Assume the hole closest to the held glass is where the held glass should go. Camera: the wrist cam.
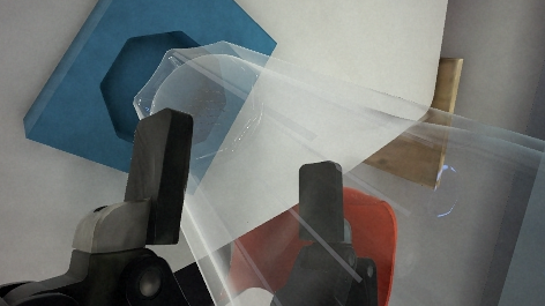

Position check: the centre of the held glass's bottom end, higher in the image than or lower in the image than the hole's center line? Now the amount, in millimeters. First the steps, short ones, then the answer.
Leading end at [205, 108], hole at [171, 95]
Gap along the axis ≈ 45.2 mm
Pushed straight in, it lands at [171, 94]
Its miss has a component of 0.6 px toward the top of the picture
Scale that way ≈ 1.61 px/mm
Offset = 0.6 / 1.61 = 0.4 mm
Final answer: 0.4 mm higher

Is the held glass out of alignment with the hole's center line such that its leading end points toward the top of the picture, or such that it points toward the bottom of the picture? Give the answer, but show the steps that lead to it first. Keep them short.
Leading end at [205, 108]
50 mm back along its center line: [257, 154]
If it were straight, that would be at [263, 131]
The difference has a component of 24.1 px toward the bottom of the picture
At about 2.5 px/mm, that's 24.1 / 2.5 = 9.6 mm
Its rear end leans asin(9.6 / 50) = 11° that way, so its leading end points toward the top of the picture
Final answer: Up

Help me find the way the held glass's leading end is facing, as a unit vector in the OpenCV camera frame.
[-0.59, -0.45, 0.67]

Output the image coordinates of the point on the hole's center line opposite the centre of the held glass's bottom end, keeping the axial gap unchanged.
[205, 109]
